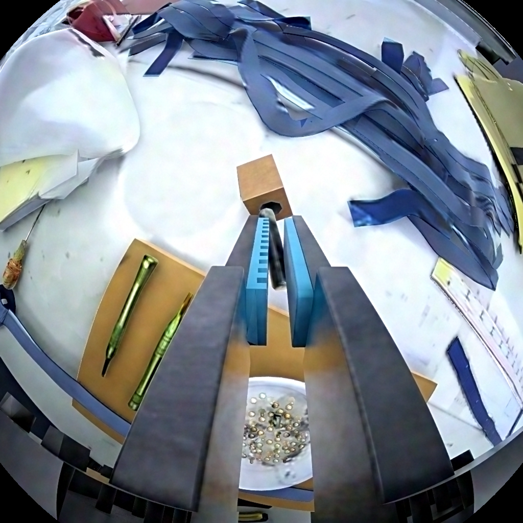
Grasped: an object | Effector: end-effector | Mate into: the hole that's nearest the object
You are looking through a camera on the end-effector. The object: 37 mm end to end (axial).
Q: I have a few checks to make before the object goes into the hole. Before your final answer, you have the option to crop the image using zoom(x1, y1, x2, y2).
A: zoom(230, 180, 340, 290)
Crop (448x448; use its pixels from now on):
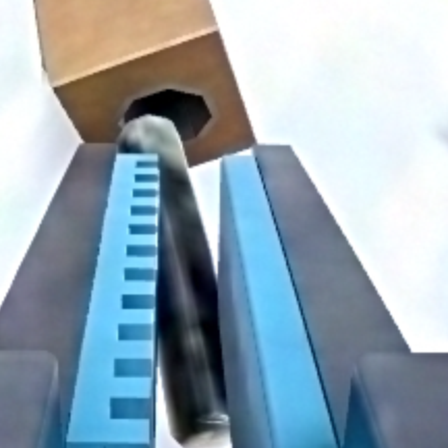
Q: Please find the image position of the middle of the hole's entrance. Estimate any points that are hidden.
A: [165, 119]
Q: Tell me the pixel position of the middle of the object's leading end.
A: [146, 131]
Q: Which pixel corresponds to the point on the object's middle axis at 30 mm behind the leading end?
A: [196, 368]
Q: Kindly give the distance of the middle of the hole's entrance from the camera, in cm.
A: 10.7 cm
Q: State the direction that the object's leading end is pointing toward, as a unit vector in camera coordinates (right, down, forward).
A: [-0.15, -0.87, 0.48]
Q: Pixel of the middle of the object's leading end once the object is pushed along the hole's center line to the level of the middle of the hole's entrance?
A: [141, 113]
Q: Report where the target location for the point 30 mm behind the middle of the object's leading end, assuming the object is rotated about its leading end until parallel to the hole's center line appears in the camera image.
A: [202, 367]
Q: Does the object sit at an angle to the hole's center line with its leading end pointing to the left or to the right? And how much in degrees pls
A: Right, 1 deg
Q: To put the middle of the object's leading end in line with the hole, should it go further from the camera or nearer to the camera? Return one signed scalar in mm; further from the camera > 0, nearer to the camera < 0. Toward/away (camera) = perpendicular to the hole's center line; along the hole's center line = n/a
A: 2.0
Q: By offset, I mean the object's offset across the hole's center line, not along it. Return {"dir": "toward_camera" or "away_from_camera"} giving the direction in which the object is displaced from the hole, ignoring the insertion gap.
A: {"dir": "toward_camera"}
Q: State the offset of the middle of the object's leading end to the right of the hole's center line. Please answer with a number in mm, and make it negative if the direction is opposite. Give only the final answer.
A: -2.5
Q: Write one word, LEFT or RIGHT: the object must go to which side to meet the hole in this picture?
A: RIGHT
